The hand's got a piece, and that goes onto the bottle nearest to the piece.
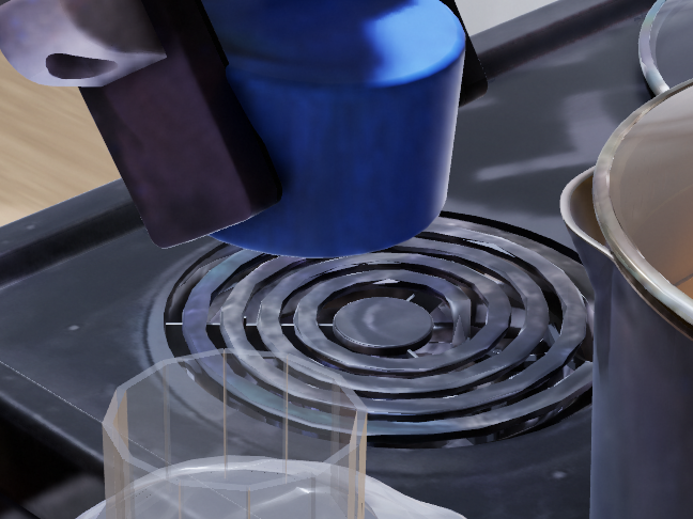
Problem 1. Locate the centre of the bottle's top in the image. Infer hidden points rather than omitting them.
(236, 415)

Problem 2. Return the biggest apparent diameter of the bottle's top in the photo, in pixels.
263 px

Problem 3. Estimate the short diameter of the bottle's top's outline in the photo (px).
141 px

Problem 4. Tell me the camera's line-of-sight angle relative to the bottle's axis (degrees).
57°

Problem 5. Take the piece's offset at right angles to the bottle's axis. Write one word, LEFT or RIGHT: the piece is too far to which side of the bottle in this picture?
RIGHT

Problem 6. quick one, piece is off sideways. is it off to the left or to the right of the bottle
to the right

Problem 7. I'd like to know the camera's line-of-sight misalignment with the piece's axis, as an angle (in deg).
61°

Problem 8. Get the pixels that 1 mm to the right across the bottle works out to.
7.3

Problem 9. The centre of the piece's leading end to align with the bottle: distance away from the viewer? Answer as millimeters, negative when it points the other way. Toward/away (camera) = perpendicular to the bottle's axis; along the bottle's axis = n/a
-26.2

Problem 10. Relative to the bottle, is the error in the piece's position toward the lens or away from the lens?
Away from the lens

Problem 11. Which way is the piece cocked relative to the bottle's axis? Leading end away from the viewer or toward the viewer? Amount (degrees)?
Away, 2°

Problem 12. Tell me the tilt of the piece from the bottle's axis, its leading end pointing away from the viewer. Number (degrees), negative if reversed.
2

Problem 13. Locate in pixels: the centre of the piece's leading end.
(300, 186)

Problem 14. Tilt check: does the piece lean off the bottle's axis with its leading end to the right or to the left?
Left

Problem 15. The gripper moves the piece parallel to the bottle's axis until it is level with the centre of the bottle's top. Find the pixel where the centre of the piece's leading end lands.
(298, 320)

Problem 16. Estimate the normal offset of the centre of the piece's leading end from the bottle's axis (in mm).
27.6 mm
